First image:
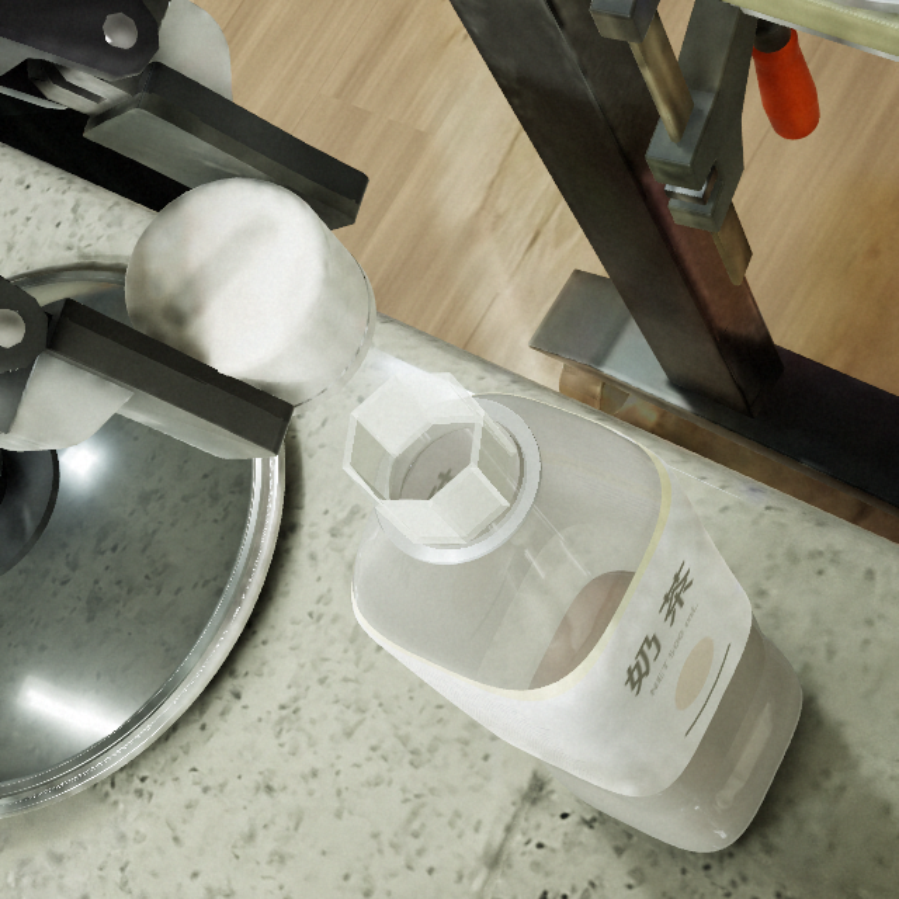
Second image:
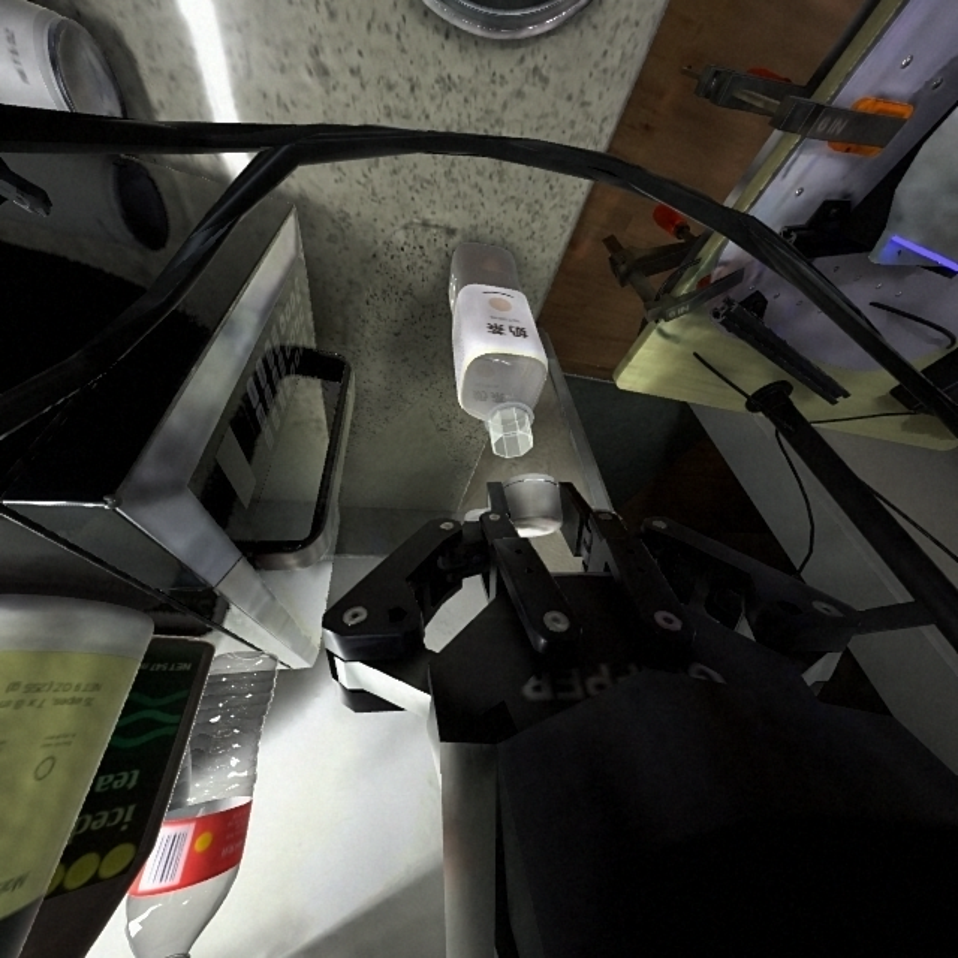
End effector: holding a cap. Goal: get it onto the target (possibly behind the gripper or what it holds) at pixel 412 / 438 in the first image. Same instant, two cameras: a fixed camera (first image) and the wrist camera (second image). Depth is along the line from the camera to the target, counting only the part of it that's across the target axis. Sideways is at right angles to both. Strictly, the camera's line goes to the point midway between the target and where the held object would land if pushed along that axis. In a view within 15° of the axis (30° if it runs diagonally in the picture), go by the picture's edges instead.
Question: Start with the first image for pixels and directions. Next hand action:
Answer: Swing the cap's rear end 9° away from the camera, pivoting on its leading end. Shift the cap 3.4 mm right and 9.1 mm towards the camera. Then guide it straight on.
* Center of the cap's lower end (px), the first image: (278, 325)
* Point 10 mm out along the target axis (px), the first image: (391, 415)
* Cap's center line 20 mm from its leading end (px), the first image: (232, 277)
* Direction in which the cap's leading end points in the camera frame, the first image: [0.23, 0.28, 0.93]
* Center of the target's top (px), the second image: (512, 445)
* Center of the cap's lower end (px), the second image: (528, 486)
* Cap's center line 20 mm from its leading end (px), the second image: (531, 523)
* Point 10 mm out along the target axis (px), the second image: (515, 458)
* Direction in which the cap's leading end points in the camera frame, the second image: [-0.01, -0.90, 0.44]
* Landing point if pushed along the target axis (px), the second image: (517, 434)
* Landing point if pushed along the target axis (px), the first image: (367, 419)
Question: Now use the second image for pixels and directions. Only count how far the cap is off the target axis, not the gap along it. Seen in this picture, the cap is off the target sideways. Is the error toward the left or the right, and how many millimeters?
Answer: Toward the right, 4.0 mm
